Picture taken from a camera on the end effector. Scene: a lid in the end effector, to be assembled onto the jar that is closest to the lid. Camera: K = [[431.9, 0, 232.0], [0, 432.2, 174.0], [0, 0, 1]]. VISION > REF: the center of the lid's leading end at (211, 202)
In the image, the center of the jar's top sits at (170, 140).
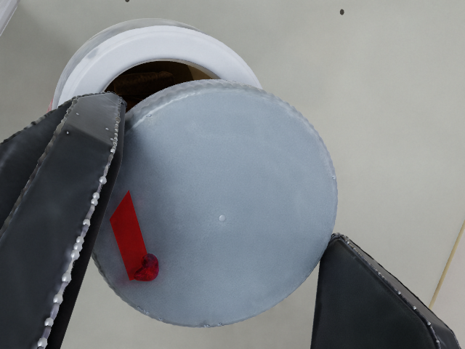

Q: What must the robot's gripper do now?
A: Shift the lid 0.76 cm left and 1.28 cm up in the image. Then slide it straight on.
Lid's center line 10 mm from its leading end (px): (223, 219)
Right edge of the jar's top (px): (270, 135)
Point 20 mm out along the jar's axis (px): (186, 162)
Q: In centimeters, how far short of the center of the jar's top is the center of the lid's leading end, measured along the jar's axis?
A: Hard to tell when looking along the axis: roughly 0.10 to 1.20 cm. A look from the side would settle it.
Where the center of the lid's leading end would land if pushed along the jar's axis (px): (207, 195)
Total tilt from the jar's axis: 0°
